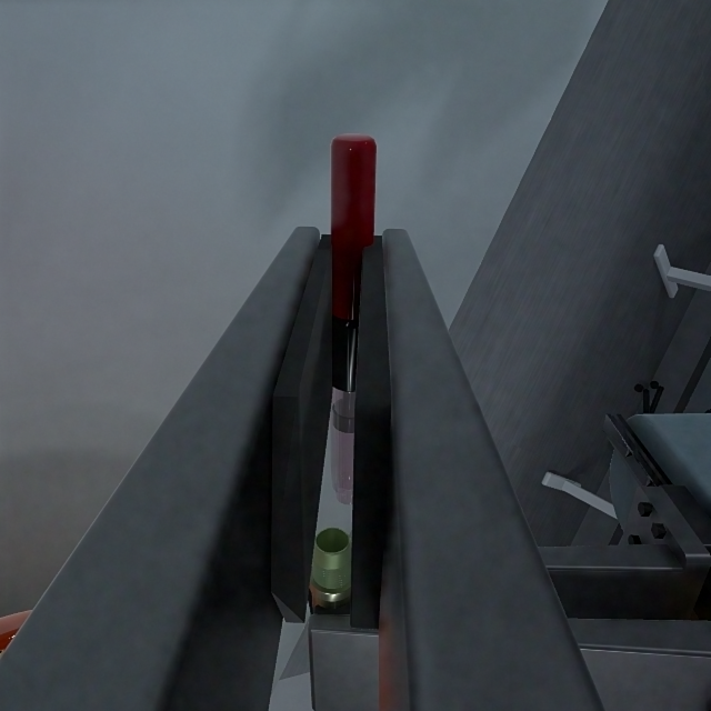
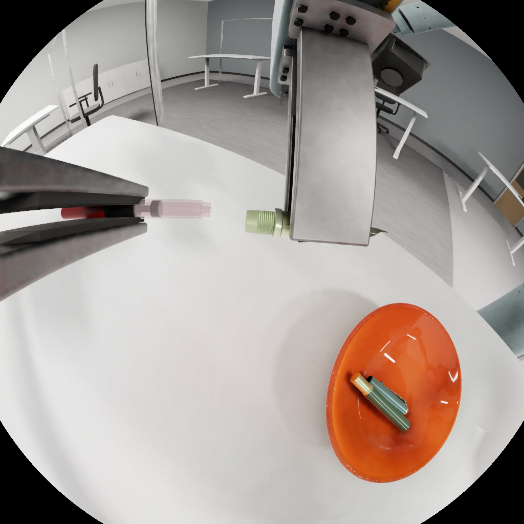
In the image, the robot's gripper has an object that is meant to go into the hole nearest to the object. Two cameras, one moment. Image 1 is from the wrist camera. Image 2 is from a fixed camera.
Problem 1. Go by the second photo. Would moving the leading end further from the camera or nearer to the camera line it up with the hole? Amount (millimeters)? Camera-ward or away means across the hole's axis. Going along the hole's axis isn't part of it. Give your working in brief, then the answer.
The second photo: leading end at (211, 209), hole at (245, 221)
The first photo: leading end at (348, 494), hole at (332, 540)
Let g be the gap along the axis, d the offset away from the second photo's camera, and s the offset downward in the second photo
s ≈ -3.5 mm
In the second photo it looks 13.2 mm out along the axis: 1.0 g - 0.03 d = 13.2
In the first photo it looks 8.9 mm out along the axis: 0.71 g + 0.71 d + 0.03 s = 8.9
Solving: g = 13.2 mm, d = -0.5 mm
=> 0.5 mm further
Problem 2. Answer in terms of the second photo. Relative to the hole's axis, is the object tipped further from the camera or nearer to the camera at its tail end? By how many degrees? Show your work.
Leading end at (211, 209)
50 mm back along its center line: (97, 210)
If it were straight, that would be at (104, 210)
The difference has a component of 7.4 px nearer to the camera
At about 1.4 px/mm, that's 7.4 / 1.4 = 5.3 mm
Its tail end leans asin(5.3 / 50) = 6° that way, so its leading end points further from the camera
=> 6° nearer
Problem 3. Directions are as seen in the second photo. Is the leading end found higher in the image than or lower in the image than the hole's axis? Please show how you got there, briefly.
Leading end at (211, 209), hole at (245, 221)
Gap along the axis ≈ 13.2 mm
Pushed straight in, it lands at (246, 211)
Its miss has a component of 9.5 px toward the top of the picture
Scale that way ≈ 2.7 px/mm
Offset = 9.5 / 2.7 = 3.5 mm
=> higher
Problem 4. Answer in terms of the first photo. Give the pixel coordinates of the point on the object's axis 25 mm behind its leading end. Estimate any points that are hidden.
(349, 399)
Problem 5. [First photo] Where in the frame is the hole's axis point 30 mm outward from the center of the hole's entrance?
(331, 426)
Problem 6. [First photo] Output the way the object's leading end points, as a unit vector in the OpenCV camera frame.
[-0.02, 0.84, 0.54]
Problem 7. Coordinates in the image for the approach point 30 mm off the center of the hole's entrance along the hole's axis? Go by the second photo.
(169, 218)
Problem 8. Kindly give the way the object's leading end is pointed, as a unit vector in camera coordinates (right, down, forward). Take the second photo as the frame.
[0.99, 0.04, 0.16]
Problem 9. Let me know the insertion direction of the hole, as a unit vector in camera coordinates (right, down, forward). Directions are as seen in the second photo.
[1.00, 0.06, 0.06]
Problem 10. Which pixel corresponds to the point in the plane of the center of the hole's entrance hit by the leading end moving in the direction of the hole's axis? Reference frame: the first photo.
(348, 541)
